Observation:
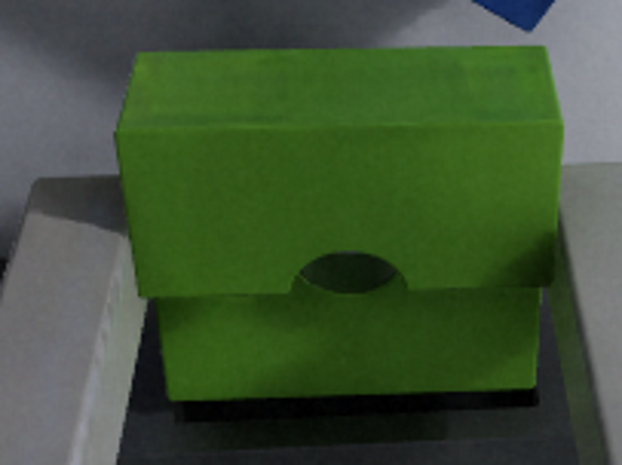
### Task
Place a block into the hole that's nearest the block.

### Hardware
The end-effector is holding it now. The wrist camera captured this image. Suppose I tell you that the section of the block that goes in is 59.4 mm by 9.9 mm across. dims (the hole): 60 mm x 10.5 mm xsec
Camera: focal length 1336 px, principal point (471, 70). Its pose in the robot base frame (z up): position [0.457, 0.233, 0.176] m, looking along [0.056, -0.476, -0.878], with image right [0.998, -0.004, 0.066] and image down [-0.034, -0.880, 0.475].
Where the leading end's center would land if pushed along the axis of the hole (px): (354, 392)
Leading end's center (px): (353, 373)
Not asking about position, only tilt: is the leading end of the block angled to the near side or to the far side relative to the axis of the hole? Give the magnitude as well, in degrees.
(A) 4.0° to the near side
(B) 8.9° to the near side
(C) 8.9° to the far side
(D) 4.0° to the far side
D
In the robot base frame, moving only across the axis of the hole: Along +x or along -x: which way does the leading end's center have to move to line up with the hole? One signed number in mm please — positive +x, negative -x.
0.4
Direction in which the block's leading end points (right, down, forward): [-0.02, 0.85, 0.53]
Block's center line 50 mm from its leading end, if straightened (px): (338, 112)
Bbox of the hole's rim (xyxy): [171, 364, 540, 423]
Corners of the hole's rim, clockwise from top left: (179, 380), (533, 364), (540, 406), (171, 423)
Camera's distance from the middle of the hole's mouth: 23.0 cm
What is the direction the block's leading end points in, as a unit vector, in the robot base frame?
[-0.02, -1.00, -0.07]
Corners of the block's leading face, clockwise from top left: (175, 358), (529, 346), (535, 389), (167, 402)
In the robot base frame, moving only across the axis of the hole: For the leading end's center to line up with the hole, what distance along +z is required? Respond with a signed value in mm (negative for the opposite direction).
0.1
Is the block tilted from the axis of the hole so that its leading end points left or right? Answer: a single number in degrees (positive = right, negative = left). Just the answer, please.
-1.0
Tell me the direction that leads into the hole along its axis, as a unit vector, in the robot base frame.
[0.00, -1.00, 0.00]
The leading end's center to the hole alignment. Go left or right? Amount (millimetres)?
Right, 0.4 mm
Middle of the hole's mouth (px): (357, 393)
